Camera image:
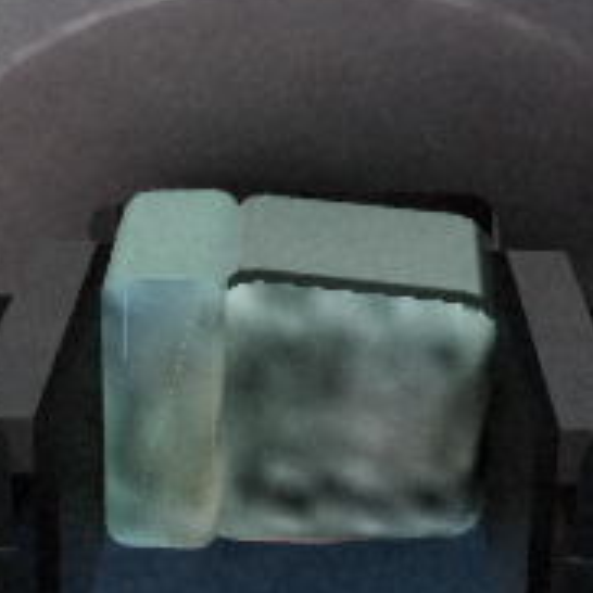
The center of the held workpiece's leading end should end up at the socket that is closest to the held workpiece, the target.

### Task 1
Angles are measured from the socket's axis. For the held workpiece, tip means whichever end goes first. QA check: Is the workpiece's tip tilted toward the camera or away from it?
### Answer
The tip is tilted 21° away from the camera.
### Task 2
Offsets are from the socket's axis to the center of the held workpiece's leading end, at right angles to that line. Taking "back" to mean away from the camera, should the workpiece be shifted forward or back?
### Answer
back
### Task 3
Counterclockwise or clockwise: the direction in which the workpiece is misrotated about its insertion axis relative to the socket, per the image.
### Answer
clockwise
